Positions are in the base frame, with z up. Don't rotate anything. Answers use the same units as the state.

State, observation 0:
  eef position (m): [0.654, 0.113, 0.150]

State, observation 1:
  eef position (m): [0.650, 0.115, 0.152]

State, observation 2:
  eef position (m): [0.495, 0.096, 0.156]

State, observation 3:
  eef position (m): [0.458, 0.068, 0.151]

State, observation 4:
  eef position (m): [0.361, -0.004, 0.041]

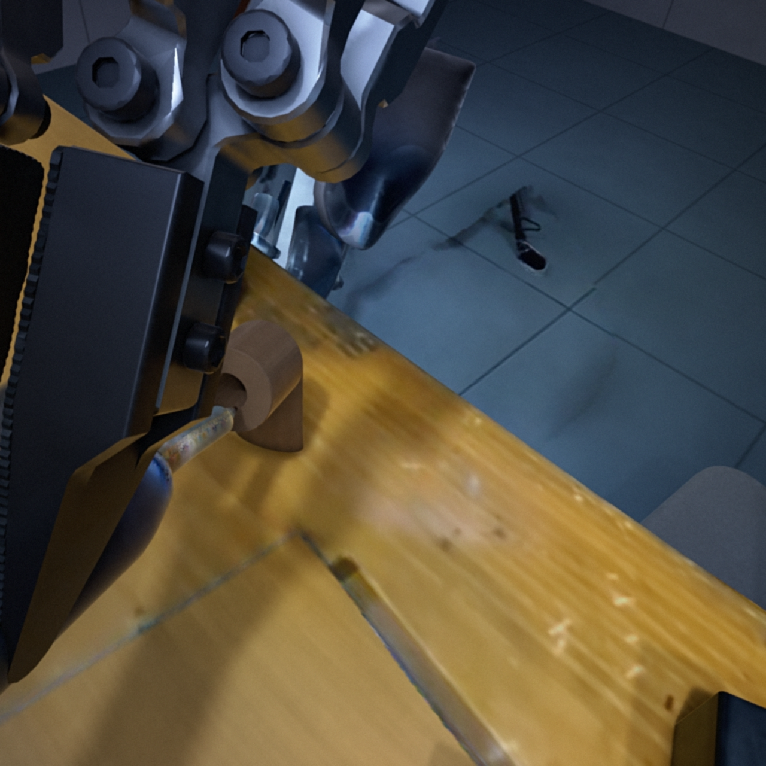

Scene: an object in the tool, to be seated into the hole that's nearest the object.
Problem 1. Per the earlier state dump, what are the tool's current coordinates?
[0.361, -0.004, 0.041]

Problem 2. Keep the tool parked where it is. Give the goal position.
[0.361, -0.004, 0.041]

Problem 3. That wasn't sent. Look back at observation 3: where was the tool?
[0.458, 0.068, 0.151]
